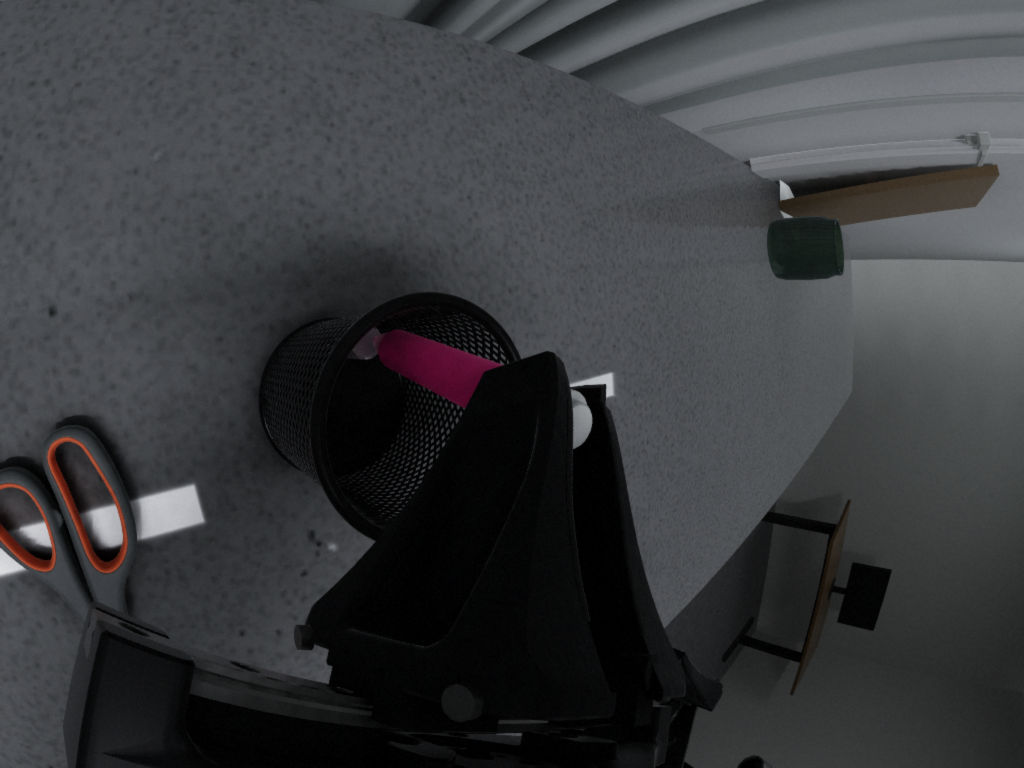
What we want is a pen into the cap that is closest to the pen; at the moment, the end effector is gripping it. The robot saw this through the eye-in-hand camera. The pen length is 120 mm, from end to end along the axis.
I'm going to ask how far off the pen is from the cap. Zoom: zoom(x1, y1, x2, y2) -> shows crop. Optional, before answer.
zoom(300, 310, 400, 410)
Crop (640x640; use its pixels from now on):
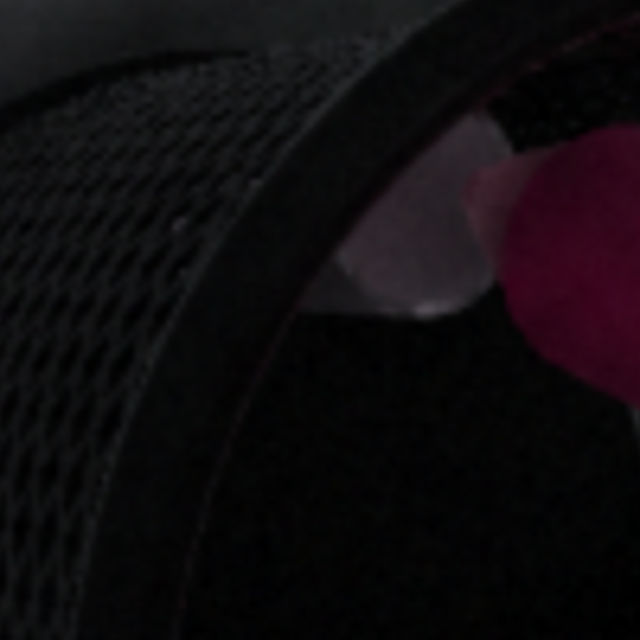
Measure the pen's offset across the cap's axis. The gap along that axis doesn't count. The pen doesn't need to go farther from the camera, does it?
Yes, it does.
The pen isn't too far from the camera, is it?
No, it isn't.
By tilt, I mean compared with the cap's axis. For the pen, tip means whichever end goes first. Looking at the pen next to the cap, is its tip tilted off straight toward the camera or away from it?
Its tip is tilted off away from the camera.
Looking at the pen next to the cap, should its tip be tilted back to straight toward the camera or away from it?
Its tip should be tilted back toward the camera.
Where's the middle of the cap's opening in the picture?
(425, 202)
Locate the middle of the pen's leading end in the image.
(481, 191)
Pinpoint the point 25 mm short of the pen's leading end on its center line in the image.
(634, 259)
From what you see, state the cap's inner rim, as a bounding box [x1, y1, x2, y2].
[333, 102, 515, 304]
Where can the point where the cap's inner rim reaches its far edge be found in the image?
(515, 201)
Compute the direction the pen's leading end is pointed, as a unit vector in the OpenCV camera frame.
[-0.61, -0.24, 0.76]
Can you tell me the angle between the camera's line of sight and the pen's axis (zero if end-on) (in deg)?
24°
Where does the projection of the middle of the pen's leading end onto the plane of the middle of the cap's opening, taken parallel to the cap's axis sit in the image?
(401, 193)
